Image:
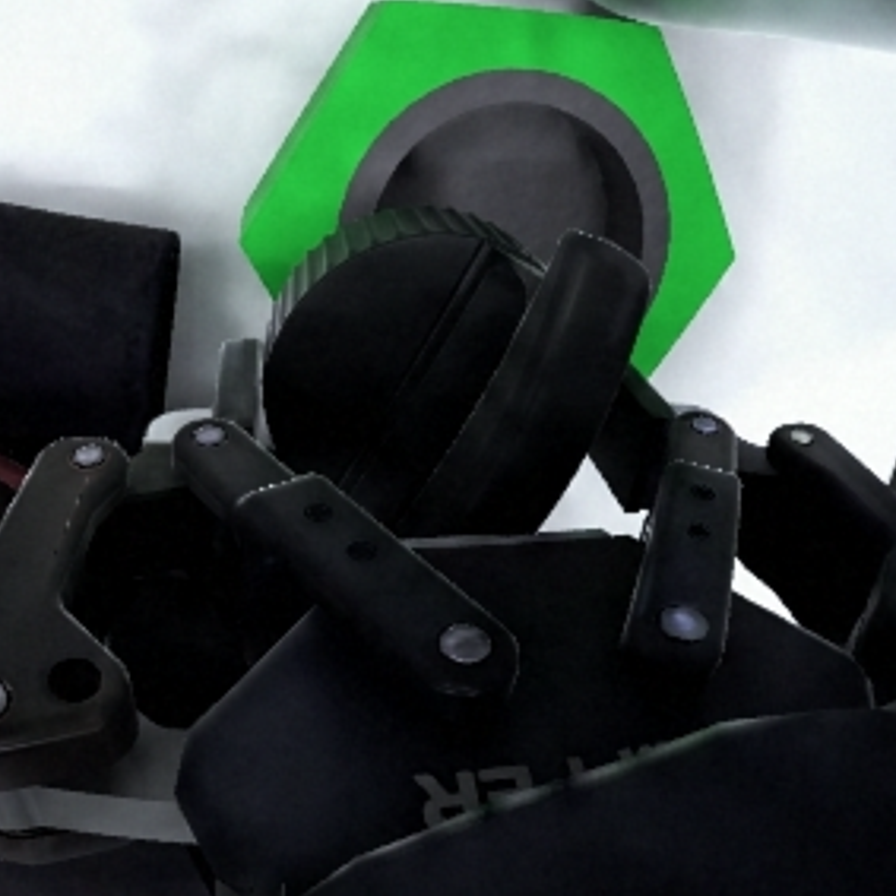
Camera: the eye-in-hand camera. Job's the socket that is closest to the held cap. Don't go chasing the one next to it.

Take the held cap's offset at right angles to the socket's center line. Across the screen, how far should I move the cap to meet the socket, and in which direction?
24.9 mm to the right

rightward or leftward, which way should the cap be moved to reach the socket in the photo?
rightward

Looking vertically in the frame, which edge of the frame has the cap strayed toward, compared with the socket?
The bottom edge

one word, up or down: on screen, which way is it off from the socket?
down
